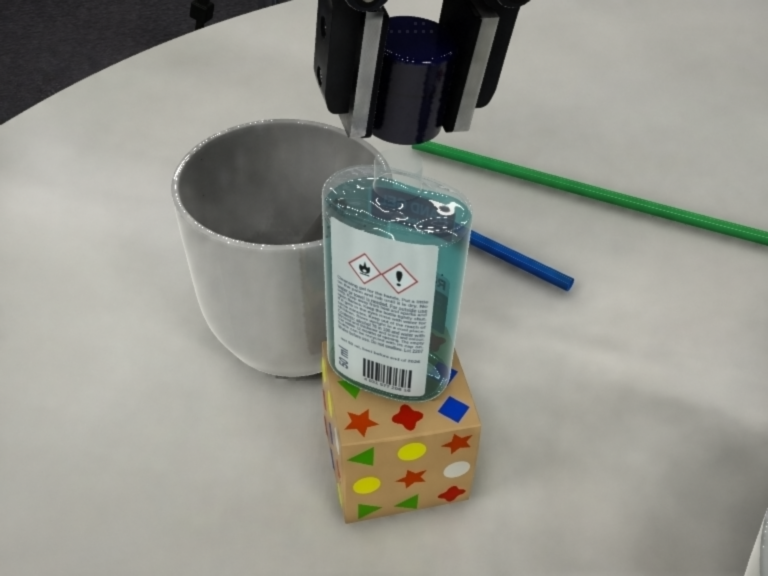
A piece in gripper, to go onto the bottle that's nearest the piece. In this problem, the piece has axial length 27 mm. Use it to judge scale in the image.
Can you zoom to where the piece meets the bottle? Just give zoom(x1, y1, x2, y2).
zoom(270, 0, 570, 300)
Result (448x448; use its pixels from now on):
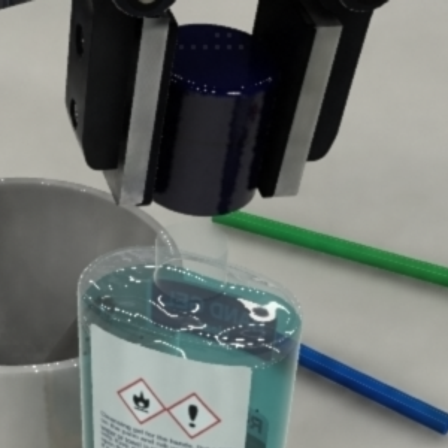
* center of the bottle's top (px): (189, 279)
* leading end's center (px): (195, 180)
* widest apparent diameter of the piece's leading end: 122 px
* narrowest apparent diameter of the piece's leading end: 70 px
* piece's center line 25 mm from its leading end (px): (213, 63)
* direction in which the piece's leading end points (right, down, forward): [-0.11, 0.67, 0.73]
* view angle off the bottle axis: 54°
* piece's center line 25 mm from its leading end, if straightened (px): (201, 58)
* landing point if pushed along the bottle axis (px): (190, 279)

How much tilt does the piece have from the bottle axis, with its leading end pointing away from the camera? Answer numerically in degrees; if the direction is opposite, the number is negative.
3

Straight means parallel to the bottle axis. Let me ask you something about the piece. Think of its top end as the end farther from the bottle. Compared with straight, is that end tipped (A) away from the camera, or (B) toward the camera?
B

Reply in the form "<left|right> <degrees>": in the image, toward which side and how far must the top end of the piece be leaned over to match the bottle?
left 5

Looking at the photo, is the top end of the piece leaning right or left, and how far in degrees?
Right, 5°
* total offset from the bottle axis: 0.3 mm
